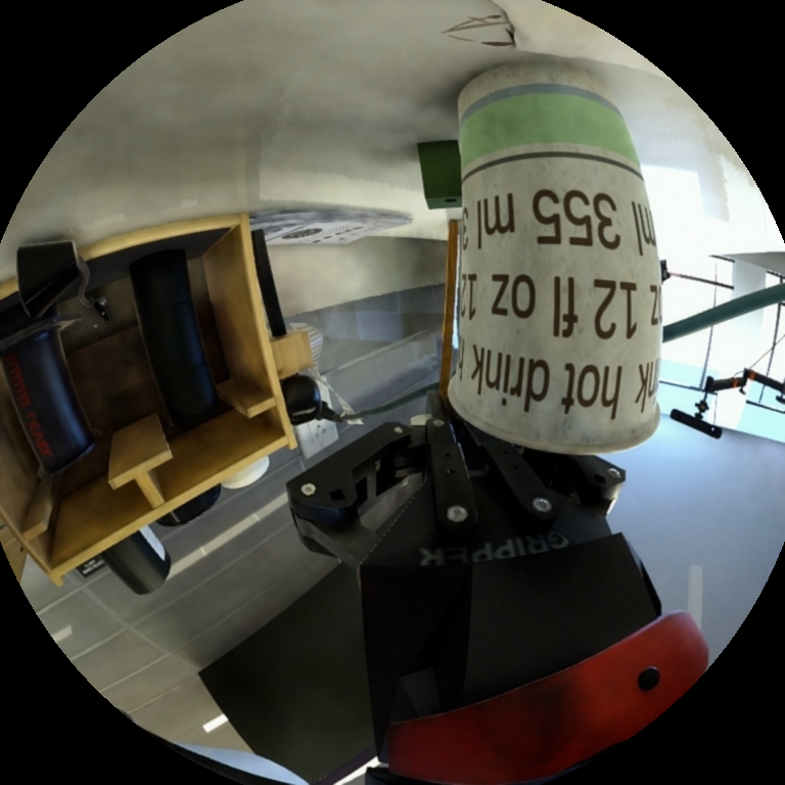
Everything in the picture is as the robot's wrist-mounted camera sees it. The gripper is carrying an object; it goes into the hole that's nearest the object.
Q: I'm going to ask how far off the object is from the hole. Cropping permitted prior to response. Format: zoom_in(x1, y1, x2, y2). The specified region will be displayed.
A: zoom_in(370, 170, 480, 280)
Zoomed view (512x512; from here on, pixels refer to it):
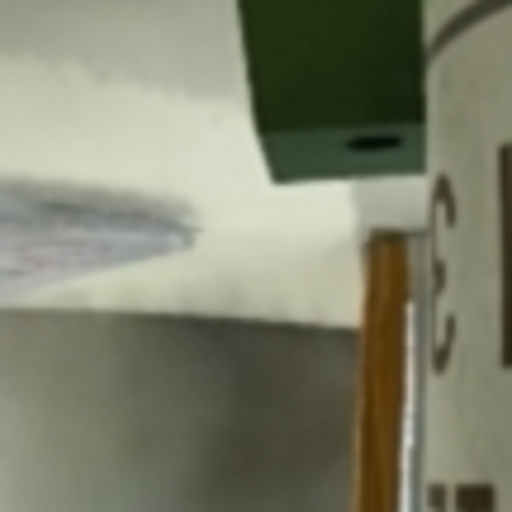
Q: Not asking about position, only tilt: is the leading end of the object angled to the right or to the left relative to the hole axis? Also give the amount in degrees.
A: 7.1° right
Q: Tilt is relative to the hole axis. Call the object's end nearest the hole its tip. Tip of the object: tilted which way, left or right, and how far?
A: 7.1° to the right
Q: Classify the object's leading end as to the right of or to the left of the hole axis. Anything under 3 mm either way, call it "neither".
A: neither
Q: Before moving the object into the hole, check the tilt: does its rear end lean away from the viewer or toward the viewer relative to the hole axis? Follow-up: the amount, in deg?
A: 3.8° toward
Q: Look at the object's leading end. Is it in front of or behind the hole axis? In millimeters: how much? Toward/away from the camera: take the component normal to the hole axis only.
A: Hard to tell from this view: somewhere between 3.0 mm in front and 8.0 mm behind. A closer look or another angle would help.
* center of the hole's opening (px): (374, 143)
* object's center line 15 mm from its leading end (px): (385, 359)
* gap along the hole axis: 9.9 mm
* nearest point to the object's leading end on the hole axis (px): (384, 228)
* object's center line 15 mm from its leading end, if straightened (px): (403, 360)
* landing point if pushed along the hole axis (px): (378, 144)
